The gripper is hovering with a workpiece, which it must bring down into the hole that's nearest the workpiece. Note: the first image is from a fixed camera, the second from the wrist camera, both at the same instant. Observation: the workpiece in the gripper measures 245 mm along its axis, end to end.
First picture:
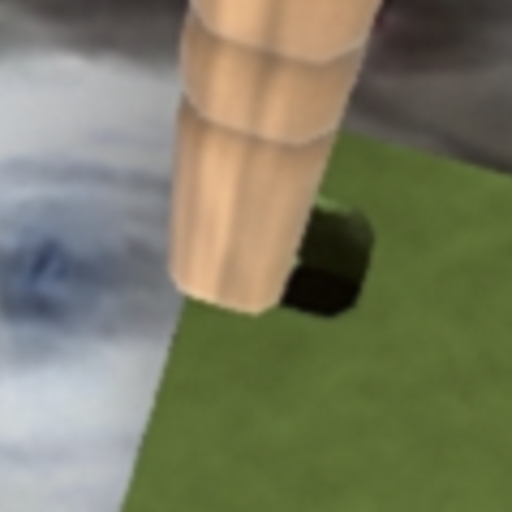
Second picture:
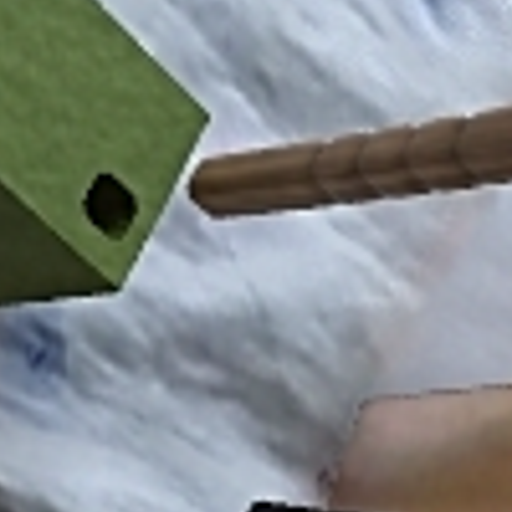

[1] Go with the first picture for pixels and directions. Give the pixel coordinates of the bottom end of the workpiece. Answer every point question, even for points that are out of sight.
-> (233, 251)
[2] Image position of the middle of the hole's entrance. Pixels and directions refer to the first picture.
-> (310, 253)
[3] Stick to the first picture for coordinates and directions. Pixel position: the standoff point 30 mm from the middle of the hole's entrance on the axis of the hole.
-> (300, 148)
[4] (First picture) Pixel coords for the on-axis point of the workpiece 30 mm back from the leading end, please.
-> (273, 52)
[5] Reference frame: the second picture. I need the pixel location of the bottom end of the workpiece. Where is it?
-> (211, 188)
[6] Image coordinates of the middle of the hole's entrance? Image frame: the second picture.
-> (110, 206)
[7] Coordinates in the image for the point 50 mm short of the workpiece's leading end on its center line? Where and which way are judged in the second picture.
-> (450, 153)
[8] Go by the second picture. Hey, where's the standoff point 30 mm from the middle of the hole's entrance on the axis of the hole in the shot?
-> (257, 179)
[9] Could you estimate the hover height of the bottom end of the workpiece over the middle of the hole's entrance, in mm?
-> 15 mm
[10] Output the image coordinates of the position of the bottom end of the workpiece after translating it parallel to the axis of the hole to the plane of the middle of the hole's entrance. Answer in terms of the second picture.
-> (138, 201)
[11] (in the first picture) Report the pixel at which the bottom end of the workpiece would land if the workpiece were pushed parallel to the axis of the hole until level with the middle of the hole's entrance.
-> (246, 291)
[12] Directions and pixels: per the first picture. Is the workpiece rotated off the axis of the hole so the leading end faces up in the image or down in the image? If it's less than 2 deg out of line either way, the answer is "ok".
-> down
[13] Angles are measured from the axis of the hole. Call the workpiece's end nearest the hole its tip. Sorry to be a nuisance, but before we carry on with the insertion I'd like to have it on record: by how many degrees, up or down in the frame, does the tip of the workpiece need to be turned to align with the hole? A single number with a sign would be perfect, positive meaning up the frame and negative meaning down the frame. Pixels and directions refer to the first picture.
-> +6°
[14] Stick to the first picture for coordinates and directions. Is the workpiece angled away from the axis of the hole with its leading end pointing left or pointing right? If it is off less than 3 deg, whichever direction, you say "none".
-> left
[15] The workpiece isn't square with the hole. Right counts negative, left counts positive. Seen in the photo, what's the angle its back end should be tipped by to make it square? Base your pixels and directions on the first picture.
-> 7°
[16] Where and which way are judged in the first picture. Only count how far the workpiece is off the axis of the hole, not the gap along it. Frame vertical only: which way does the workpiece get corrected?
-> Toward the top
